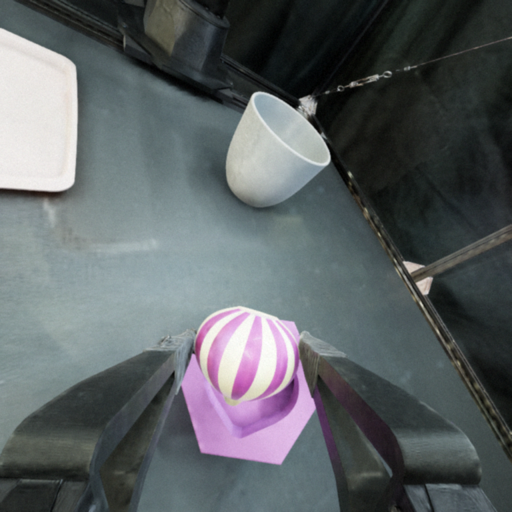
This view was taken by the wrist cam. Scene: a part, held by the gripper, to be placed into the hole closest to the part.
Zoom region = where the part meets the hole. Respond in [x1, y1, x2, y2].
[90, 200, 380, 490]
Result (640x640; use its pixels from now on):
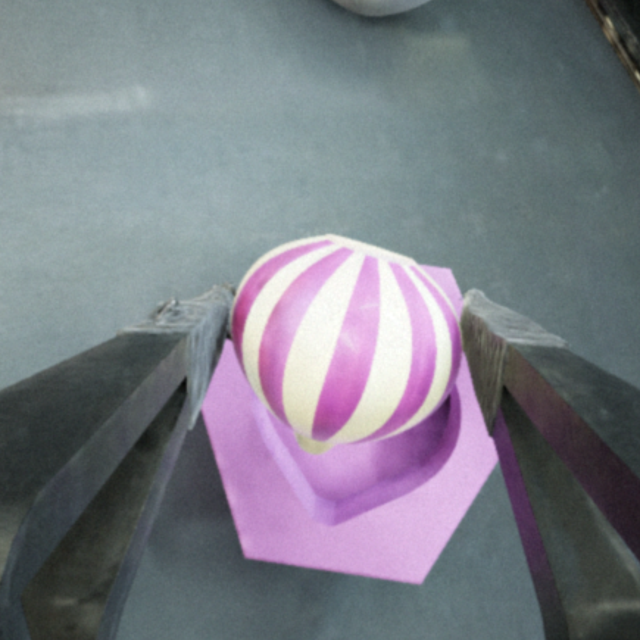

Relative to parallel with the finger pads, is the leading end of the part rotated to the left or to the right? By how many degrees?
Right, 1°

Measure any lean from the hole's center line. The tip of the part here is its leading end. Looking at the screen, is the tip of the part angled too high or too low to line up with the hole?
Too high

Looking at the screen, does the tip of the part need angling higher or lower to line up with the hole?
Lower

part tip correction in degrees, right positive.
2

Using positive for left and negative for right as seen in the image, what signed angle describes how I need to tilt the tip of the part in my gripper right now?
-2°

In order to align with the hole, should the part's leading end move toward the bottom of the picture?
Yes

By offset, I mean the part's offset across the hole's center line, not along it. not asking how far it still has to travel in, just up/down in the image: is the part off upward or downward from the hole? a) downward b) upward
b

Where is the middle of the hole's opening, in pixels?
[354, 403]

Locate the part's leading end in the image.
[345, 330]

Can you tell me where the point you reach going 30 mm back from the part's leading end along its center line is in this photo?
[349, 374]

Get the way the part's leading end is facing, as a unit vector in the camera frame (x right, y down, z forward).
[-0.06, 0.09, 0.99]

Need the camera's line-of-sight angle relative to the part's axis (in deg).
16°

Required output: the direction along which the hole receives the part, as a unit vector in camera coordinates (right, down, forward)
[-0.03, 0.28, 0.96]

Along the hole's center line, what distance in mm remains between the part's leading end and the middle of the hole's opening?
Hard to tell when looking along the axis: roughly 14 to 32 mm. A look from the side would settle it.

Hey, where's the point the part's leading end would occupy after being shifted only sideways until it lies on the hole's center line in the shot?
[355, 429]

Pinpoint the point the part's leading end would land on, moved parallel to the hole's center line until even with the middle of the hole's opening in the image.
[346, 322]
